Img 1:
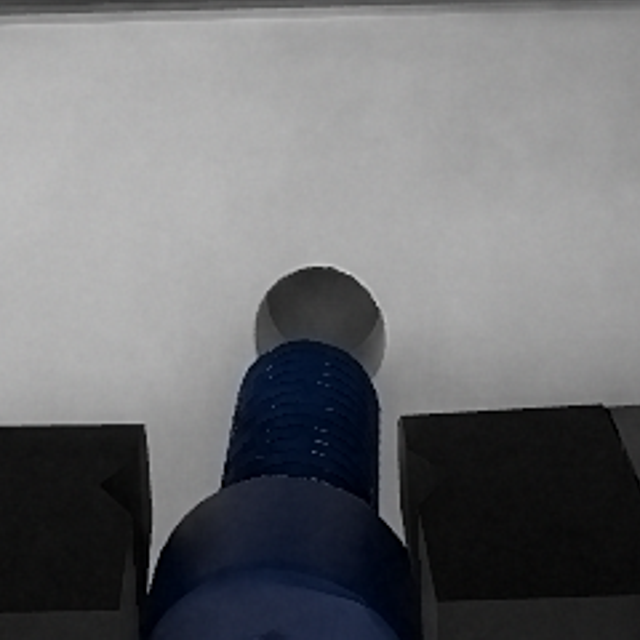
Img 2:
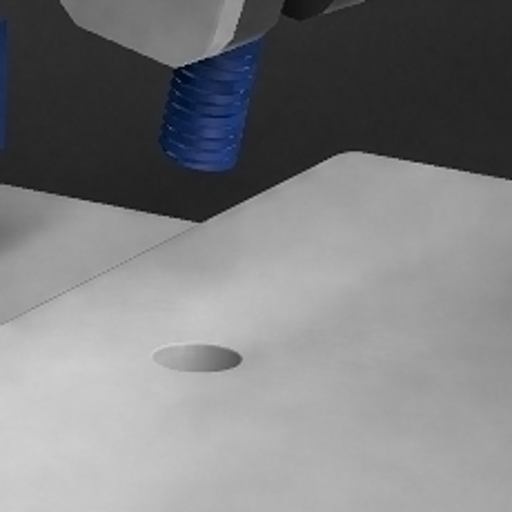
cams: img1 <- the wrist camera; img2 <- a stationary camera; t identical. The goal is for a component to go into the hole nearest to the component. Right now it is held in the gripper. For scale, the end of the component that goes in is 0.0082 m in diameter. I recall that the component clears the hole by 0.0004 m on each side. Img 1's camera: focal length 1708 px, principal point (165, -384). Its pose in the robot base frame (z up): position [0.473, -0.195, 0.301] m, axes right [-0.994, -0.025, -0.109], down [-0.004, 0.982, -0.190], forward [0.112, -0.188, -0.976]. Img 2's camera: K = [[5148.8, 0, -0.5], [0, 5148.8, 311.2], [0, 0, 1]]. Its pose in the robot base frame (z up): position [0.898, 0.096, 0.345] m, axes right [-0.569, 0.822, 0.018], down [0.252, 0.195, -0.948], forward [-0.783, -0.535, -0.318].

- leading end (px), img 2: (196, 153)
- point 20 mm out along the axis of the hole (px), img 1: (313, 409)

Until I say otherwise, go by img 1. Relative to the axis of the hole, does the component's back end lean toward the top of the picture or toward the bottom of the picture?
down

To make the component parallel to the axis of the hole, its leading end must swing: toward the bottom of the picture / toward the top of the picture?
down

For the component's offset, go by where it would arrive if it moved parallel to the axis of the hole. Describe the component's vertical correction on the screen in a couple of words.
Move it down
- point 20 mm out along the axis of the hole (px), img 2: (202, 169)
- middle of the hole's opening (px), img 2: (196, 356)

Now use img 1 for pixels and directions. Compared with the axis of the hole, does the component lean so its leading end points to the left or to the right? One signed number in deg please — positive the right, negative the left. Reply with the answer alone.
1

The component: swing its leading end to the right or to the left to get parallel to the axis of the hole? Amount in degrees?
left, 1 deg
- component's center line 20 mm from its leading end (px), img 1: (288, 608)
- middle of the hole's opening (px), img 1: (320, 334)
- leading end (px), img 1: (308, 406)
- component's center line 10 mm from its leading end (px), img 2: (215, 63)
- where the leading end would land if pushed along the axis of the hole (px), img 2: (190, 356)
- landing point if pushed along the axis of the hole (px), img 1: (316, 325)

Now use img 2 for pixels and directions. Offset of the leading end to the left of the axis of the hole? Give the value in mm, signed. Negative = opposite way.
0.7

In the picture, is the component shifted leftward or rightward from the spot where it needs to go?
It's shifted leftward.
